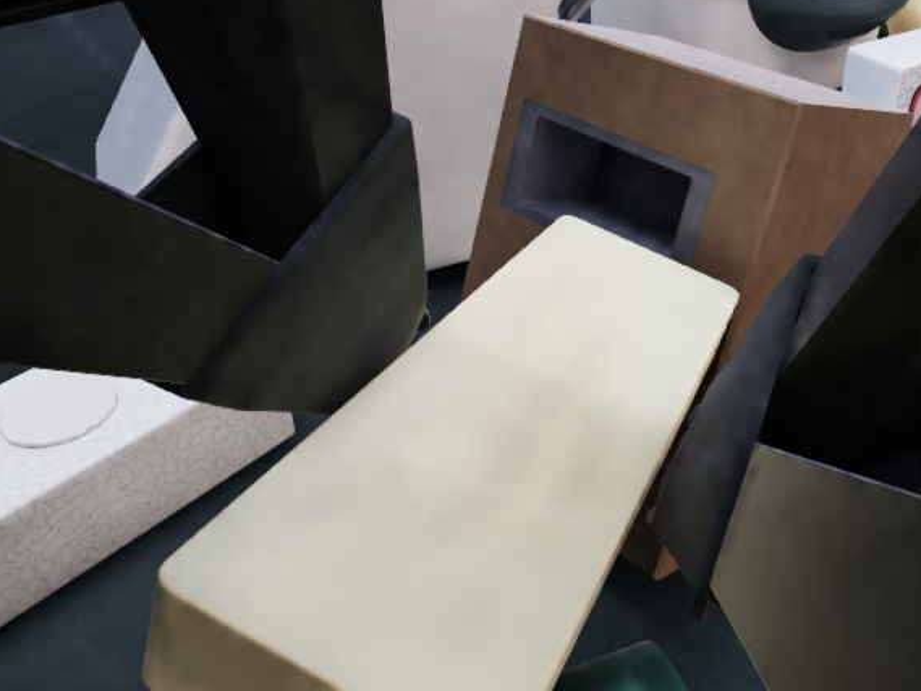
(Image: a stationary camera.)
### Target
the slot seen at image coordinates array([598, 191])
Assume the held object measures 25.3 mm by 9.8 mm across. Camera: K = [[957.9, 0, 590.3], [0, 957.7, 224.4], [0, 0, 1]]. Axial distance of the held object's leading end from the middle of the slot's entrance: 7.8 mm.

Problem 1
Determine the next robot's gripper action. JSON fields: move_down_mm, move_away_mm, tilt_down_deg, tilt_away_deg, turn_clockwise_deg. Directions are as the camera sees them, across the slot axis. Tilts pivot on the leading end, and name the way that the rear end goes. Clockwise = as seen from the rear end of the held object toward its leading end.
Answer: {"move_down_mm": -13.1, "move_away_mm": 12.0, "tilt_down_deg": -17, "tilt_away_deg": 18, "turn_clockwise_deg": -8}
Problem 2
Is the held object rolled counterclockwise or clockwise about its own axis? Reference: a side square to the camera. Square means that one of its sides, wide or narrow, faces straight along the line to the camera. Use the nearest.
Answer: counterclockwise
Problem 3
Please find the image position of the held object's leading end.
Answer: (640, 281)
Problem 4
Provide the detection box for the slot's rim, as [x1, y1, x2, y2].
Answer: [517, 115, 692, 274]
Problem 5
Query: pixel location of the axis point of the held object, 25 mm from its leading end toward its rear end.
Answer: (575, 366)
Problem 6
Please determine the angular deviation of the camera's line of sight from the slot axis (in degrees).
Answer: 39.2
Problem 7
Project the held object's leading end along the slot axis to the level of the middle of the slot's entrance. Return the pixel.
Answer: (674, 276)
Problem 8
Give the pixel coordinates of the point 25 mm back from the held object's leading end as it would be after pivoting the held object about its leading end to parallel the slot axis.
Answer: (506, 303)
